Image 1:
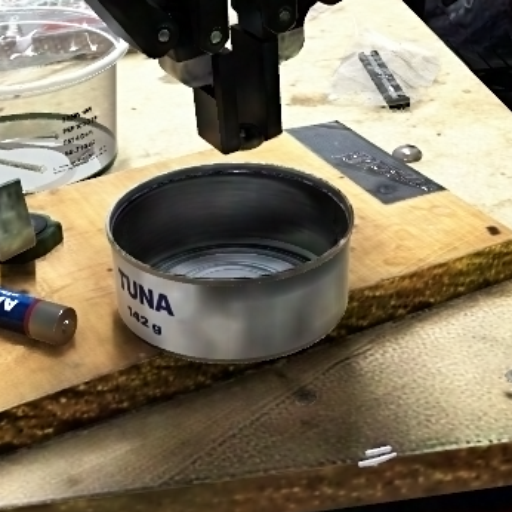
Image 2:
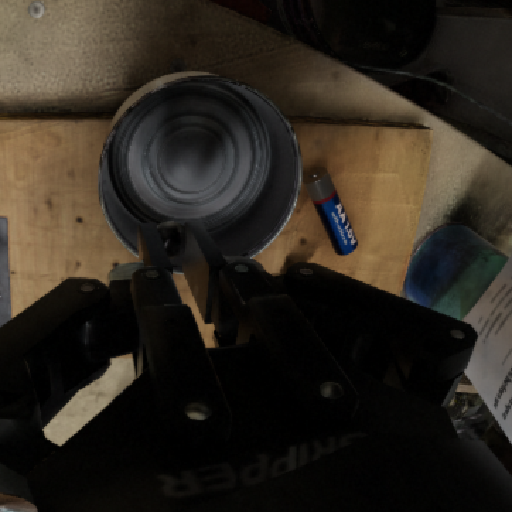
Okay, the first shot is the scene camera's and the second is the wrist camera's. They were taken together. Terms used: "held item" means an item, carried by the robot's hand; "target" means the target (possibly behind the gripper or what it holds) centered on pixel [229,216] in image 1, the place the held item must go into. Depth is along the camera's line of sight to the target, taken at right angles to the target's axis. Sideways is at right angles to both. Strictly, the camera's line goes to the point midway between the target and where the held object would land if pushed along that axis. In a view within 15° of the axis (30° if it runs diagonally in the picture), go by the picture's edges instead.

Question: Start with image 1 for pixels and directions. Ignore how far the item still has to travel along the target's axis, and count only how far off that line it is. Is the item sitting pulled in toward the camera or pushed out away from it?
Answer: Pushed out away from the camera, 21.9 mm.
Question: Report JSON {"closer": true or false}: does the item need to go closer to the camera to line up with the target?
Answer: {"closer": true}
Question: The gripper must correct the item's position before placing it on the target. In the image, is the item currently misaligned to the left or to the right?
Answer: To the right
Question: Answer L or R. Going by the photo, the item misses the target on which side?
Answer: R
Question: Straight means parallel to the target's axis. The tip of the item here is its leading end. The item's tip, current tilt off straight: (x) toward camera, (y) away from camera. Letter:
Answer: y
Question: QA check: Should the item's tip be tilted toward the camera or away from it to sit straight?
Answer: The tip should be tilted 5° toward the camera.
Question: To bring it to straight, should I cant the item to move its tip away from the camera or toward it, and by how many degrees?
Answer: Tip toward the camera, 5°
